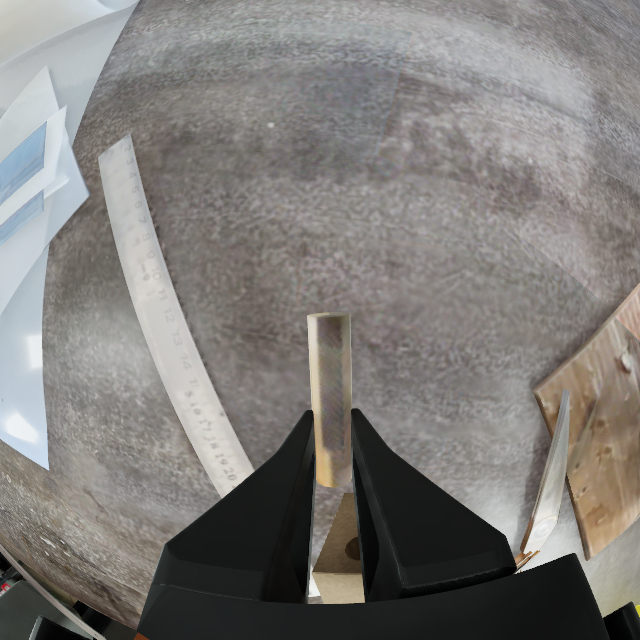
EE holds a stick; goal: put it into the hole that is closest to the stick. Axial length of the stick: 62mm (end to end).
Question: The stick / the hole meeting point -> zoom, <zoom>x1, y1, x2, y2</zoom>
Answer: <zoom>210, 340, 510, 640</zoom>
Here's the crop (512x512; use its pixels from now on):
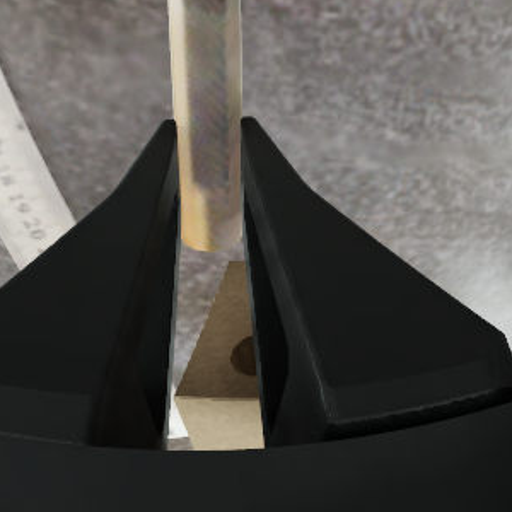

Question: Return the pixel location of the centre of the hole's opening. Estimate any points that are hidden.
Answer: (264, 353)

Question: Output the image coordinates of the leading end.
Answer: (211, 234)

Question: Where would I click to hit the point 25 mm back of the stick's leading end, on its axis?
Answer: (208, 136)

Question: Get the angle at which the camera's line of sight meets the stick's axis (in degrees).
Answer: 55

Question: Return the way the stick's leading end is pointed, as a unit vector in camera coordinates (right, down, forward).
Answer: [0.05, 0.99, 0.13]

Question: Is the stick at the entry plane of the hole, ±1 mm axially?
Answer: no

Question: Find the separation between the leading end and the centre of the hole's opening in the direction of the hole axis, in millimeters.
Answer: 32.3

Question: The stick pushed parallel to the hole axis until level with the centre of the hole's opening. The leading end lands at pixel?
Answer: (239, 336)

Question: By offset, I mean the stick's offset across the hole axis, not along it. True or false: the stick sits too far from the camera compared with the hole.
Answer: True

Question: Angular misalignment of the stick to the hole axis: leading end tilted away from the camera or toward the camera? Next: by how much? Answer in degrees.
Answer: 6° away

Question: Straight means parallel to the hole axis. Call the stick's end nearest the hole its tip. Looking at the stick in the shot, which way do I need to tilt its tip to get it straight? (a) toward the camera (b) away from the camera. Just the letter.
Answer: a
